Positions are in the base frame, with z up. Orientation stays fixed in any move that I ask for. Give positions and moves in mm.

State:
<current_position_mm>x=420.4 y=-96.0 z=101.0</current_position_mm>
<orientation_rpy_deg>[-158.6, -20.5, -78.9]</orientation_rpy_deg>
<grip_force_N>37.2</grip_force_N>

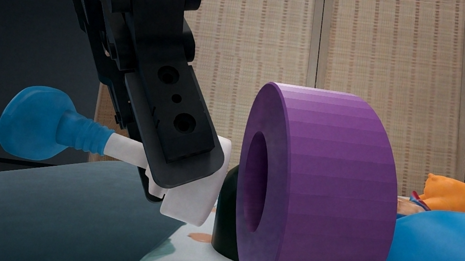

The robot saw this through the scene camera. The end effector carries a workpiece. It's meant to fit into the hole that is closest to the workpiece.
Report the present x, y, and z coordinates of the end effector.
x=420.4 y=-96.0 z=101.0
